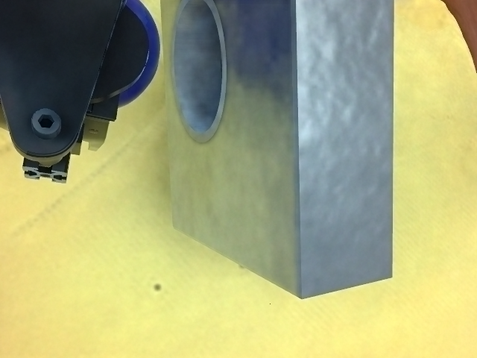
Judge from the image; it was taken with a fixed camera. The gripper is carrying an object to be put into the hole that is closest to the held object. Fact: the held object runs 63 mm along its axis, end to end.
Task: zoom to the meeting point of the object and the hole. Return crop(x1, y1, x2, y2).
crop(90, 0, 290, 200)
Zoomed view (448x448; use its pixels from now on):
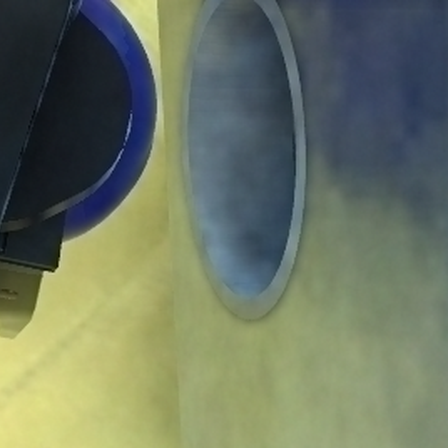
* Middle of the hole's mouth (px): (237, 150)
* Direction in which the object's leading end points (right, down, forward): [0.95, 0.23, 0.19]
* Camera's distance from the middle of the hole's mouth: 16.5 cm
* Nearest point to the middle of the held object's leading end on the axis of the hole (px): (173, 150)
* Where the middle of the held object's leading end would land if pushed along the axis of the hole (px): (215, 142)
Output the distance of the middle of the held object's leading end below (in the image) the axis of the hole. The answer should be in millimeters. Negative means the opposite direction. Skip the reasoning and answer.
-1.0
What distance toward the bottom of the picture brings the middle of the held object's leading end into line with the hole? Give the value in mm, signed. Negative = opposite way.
+1.0
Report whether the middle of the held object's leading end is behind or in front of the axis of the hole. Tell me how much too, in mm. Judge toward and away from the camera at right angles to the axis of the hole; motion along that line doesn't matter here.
Behind, 7.9 mm
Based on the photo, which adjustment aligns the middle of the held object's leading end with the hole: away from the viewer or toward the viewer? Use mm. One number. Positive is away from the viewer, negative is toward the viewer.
-7.9
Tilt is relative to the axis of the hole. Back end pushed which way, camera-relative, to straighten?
Toward the camera.
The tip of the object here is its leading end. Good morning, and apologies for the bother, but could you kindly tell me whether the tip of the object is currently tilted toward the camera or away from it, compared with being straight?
Toward
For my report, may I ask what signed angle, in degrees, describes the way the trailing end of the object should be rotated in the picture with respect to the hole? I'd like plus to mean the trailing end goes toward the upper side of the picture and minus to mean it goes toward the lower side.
-15°
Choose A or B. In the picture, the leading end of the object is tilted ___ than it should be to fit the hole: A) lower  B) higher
A
